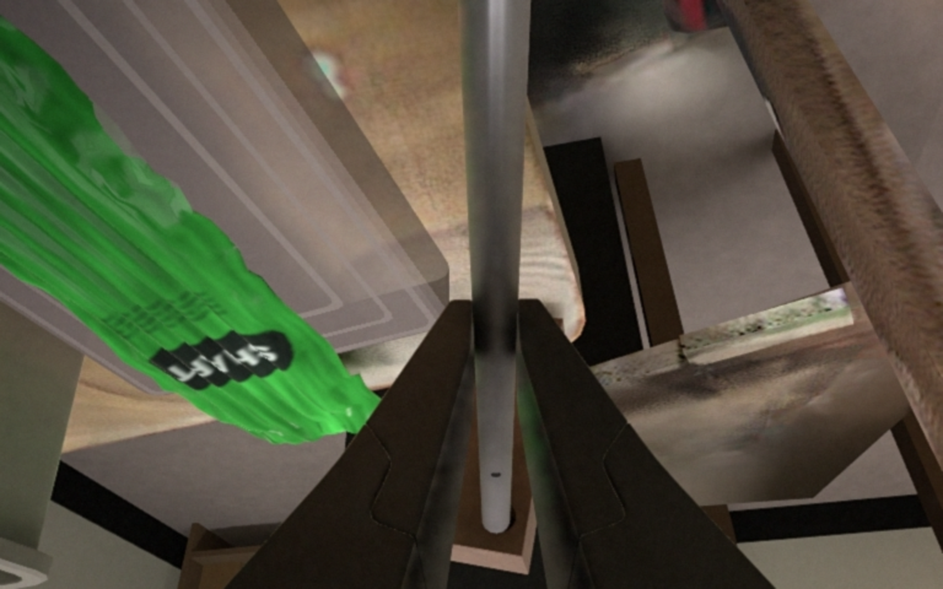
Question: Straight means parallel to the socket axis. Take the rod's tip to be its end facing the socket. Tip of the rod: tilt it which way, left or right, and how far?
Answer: 8° to the right
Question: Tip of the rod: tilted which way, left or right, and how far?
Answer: 8° to the left
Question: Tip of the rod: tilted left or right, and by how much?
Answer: Left by 8°
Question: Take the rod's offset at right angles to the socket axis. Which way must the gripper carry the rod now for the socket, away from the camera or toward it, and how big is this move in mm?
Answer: Away from the camera, 3.9 mm.
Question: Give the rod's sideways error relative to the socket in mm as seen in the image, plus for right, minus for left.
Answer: -1.7 mm
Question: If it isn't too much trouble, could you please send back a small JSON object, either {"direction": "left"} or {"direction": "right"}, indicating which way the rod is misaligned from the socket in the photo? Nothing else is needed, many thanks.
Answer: {"direction": "left"}
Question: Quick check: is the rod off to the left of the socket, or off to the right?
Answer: It's off to the left.
